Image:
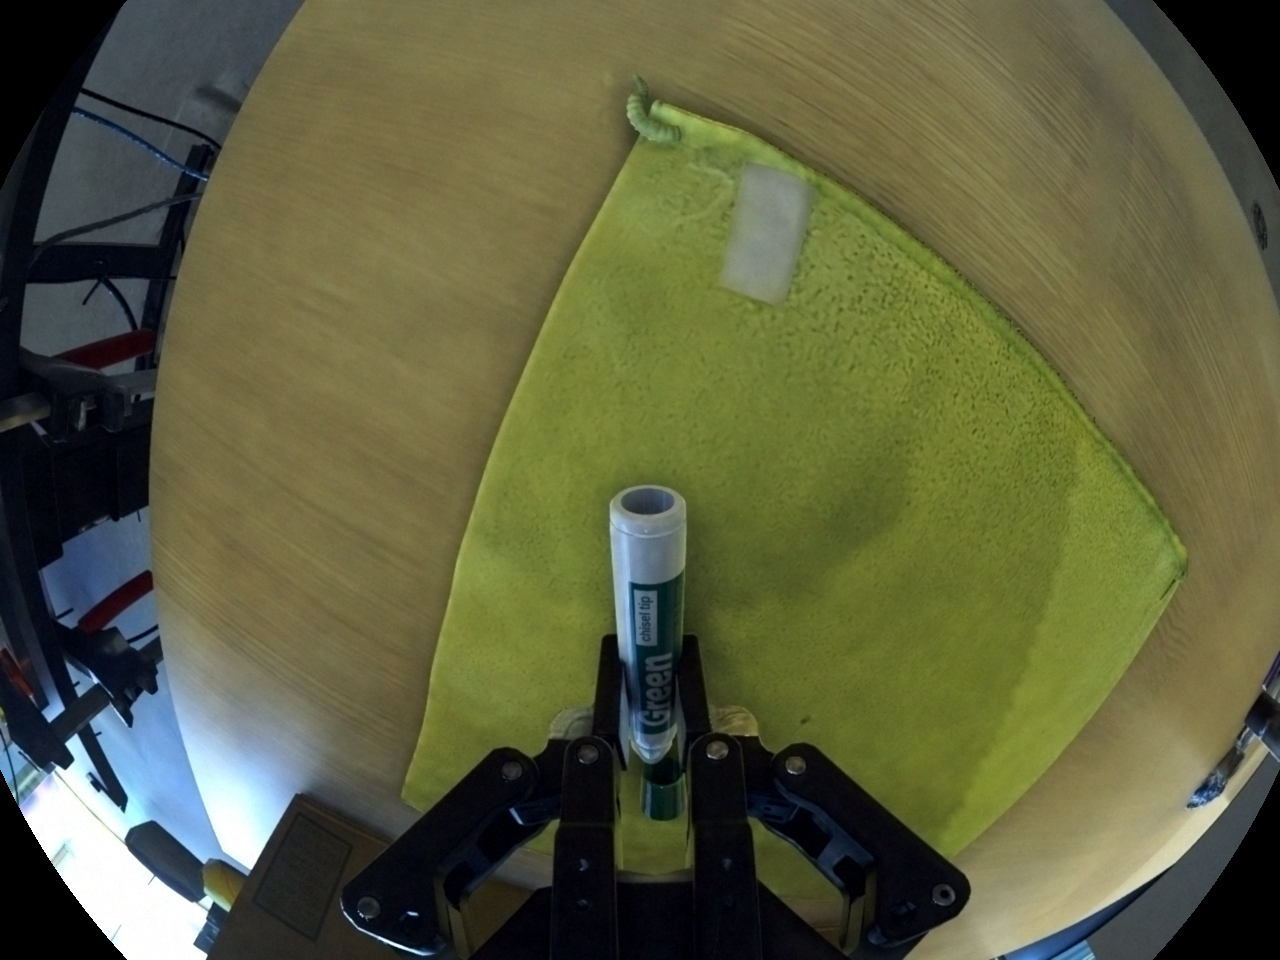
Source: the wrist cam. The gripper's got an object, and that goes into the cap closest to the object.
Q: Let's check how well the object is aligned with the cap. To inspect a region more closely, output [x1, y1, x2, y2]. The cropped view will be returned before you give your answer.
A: [520, 660, 710, 850]
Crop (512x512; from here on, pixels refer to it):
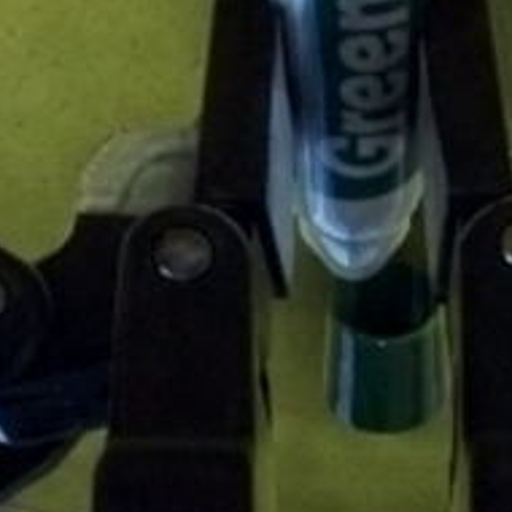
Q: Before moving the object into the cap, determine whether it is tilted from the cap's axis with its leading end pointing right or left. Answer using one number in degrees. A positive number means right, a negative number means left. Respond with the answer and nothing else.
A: -1
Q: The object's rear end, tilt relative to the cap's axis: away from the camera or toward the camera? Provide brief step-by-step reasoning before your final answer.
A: If it were straight, the object would be seen about 41° from end-on
It's seen about 31° from end-on
Its rear end leans 41 - 31 = 10° toward the camera, so its leading end points away from the camera
Answer: Toward
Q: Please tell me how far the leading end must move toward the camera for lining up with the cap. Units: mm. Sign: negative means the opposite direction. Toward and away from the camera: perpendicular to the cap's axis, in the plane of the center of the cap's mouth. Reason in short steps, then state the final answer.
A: Leading end at [354, 255], cap at [385, 298]
Gap along the axis ≈ 10.0 mm
Pushed straight in, it lands at [356, 299]
Its miss has a component of 0.3 px away from the camera
Scale that way ≈ 5.23 px/mm
Offset = 0.3 / 5.23 = 0.1 mm
Answer: +0.1
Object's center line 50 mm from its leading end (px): [351, 25]
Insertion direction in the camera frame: [0.03, 0.96, 0.29]
